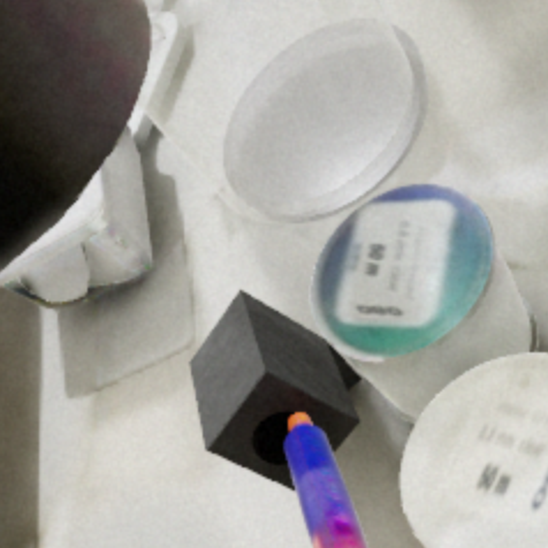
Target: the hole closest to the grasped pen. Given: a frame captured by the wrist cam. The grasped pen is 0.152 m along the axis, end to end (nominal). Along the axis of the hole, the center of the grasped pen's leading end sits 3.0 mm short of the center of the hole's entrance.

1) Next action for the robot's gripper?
Tilt the grasped pen's tail end 8 degrees away from the viewer, pivoting on its leading end. Move the grasped pen 4.6 mm to the left and 6.1 mm away from the viewer. Then push it straight in.
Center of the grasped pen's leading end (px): (298, 420)
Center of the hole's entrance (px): (284, 438)
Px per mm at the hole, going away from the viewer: 3.3
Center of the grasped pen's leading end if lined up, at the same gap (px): (286, 445)
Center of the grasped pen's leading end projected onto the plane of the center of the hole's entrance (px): (296, 413)
